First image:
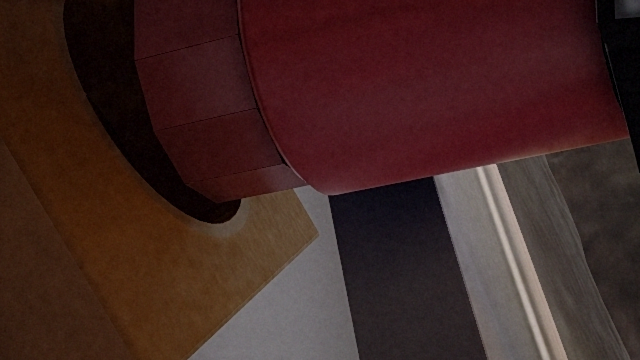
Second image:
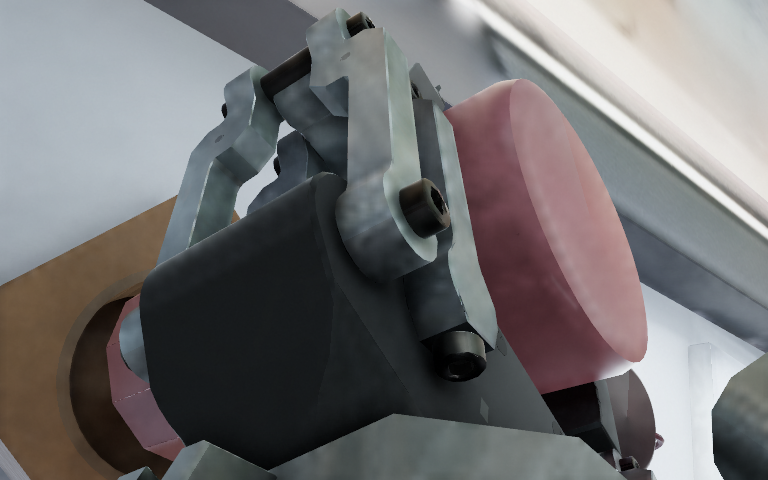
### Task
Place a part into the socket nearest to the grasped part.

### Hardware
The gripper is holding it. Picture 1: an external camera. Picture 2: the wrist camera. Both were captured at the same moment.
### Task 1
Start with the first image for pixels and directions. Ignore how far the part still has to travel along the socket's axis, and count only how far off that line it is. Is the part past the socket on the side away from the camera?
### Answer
Yes
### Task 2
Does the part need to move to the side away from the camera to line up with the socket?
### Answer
No
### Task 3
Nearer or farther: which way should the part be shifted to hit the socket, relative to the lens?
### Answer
Nearer
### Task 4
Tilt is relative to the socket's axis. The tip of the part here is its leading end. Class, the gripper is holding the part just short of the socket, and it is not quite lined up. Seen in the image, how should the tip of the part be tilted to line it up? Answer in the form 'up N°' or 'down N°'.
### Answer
down 17°
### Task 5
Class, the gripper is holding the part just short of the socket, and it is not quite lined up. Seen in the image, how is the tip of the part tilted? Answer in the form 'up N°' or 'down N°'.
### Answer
up 17°
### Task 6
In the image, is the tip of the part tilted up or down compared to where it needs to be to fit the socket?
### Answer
up
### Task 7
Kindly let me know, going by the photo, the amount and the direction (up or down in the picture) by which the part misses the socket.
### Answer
Down, 0.8 mm
